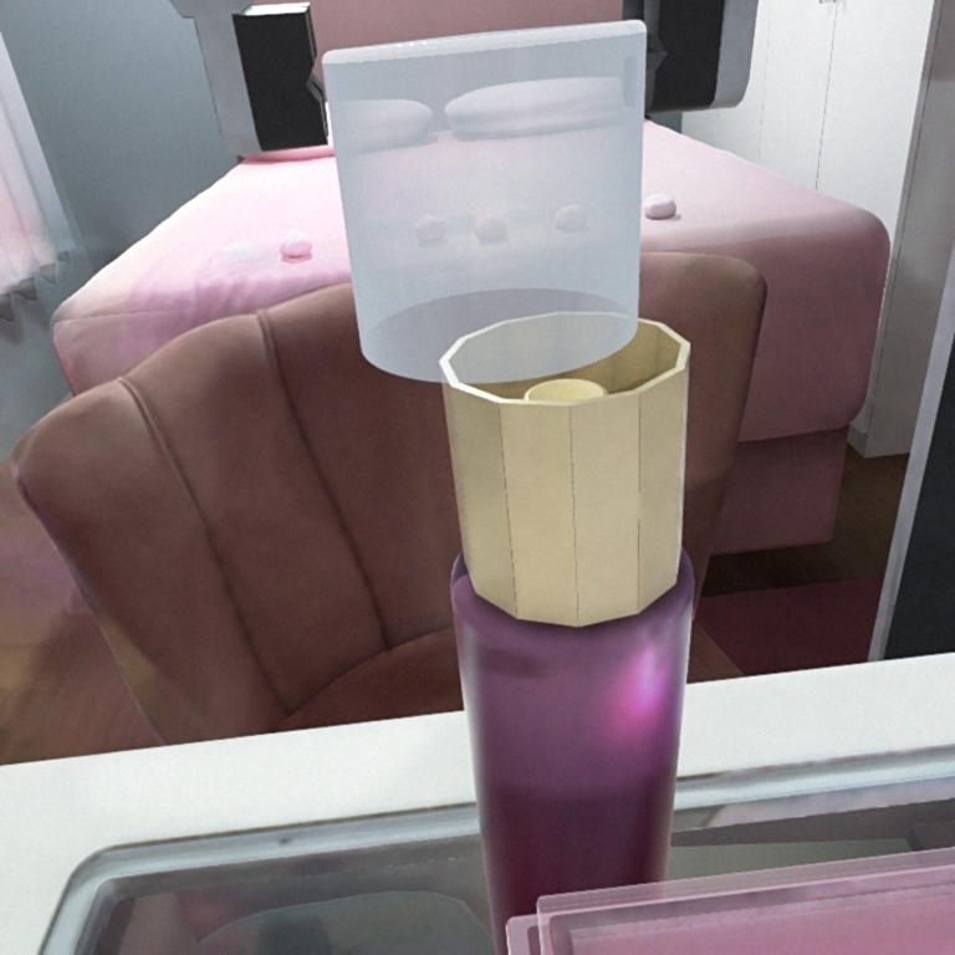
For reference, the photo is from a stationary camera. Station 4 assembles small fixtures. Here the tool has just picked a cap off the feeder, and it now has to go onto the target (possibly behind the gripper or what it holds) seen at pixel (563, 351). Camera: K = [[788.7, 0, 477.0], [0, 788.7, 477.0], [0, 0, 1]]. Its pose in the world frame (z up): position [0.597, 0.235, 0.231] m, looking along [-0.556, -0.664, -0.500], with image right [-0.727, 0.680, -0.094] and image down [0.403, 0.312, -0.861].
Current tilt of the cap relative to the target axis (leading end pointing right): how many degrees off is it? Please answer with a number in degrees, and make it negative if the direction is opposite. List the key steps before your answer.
Leading end at [498, 330]
30 mm back along its center line: [485, 149]
If it were straight, that would be at [482, 150]
The difference has a component of 2.9 px right
At about 6.28 px/mm, that's 2.9 / 6.28 = 0.5 mm
Its top leans asin(0.5 / 30) = 1° that way, so its leading end points left
Answer: -1

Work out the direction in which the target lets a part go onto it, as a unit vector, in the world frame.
[0.00, 0.00, -1.00]

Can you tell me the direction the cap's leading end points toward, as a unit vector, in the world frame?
[0.02, 0.00, -1.00]

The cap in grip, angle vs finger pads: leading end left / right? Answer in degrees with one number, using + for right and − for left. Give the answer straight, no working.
0

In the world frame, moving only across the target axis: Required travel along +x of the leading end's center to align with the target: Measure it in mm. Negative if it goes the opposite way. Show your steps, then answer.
Move right ≈ 11.2 mm, along [-0.71, 0.71, 0.00]
Move farther from the camera ≈ -4.8 mm, along [-0.71, -0.71, 0.00]
x: 11.2 × -0.71 + -4.8 × -0.71 = -4.5 mm
Answer: -4.5

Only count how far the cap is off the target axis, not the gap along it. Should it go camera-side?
Yes.

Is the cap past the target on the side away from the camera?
Yes

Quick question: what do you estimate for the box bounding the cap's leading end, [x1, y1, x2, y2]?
[361, 289, 636, 384]

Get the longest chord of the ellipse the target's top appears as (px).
247 px

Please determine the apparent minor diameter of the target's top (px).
93 px

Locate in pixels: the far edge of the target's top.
[556, 311]

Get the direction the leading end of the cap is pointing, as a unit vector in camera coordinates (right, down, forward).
[0.08, 0.87, 0.49]

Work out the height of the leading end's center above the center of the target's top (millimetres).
3.1 mm

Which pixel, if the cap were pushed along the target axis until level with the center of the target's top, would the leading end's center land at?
[499, 346]
